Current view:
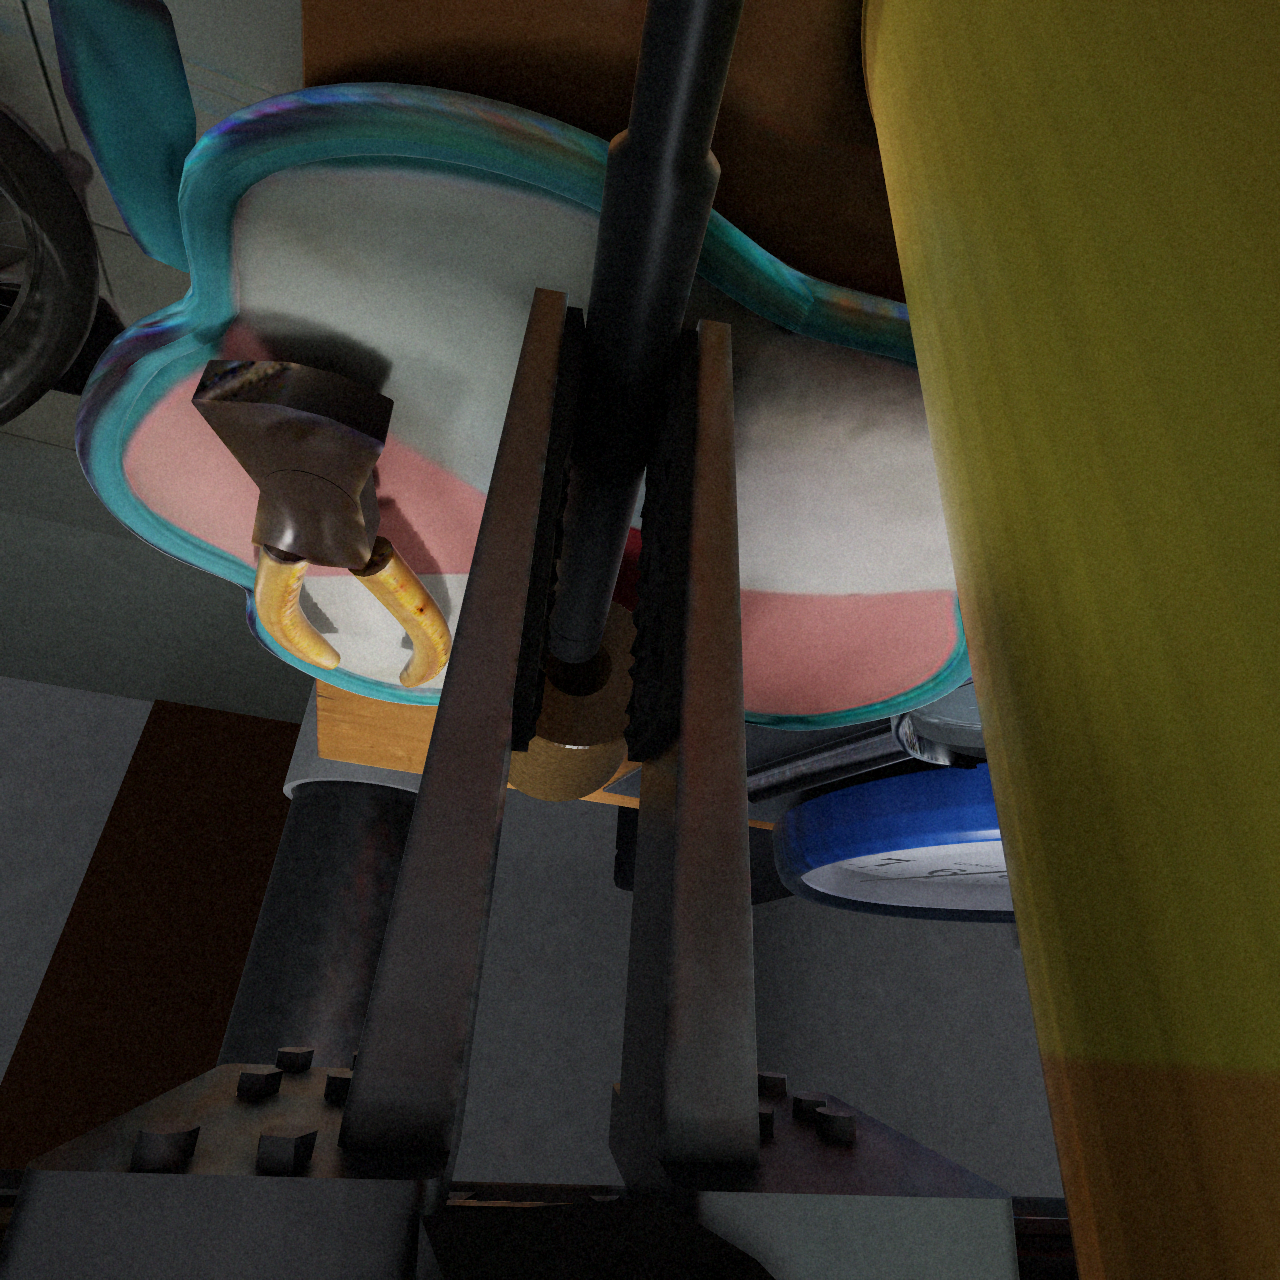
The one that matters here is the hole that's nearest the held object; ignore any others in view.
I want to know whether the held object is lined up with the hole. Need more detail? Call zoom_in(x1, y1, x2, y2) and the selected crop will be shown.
zoom_in(440, 470, 690, 720)
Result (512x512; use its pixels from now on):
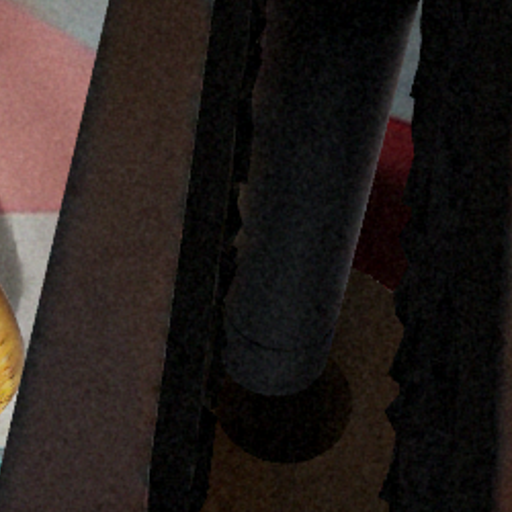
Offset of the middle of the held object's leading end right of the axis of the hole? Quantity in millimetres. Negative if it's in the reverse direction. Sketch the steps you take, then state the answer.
Leading end at [272, 349], hole at [283, 399]
Gap along the axis ≈ 7.7 mm
Pushed straight in, it lands at [264, 381]
Its miss has a component of 23.0 px left
Scale that way ≈ 9.23 px/mm
Offset = 23.0 / 9.23 = 2.5 mm
Final answer: -2.5
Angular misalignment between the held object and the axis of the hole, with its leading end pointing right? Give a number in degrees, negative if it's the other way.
2
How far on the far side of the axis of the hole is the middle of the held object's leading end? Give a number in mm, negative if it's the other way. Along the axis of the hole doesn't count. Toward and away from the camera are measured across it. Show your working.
Leading end at [272, 349], hole at [283, 399]
Gap along the axis ≈ 7.7 mm
Pushed straight in, it lands at [264, 381]
Its miss has a component of 12.0 px away from the camera
Scale that way ≈ 8.26 px/mm
Offset = 12.0 / 8.26 = 1.5 mm
Final answer: 1.5
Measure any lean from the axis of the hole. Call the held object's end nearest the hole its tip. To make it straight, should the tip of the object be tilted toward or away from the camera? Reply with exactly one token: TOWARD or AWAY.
AWAY
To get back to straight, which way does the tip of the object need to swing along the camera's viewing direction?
Away from the camera
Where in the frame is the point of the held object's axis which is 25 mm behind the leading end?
[298, 213]
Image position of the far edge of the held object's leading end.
[285, 304]
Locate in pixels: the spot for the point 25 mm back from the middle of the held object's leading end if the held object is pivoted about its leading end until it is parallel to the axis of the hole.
[306, 223]
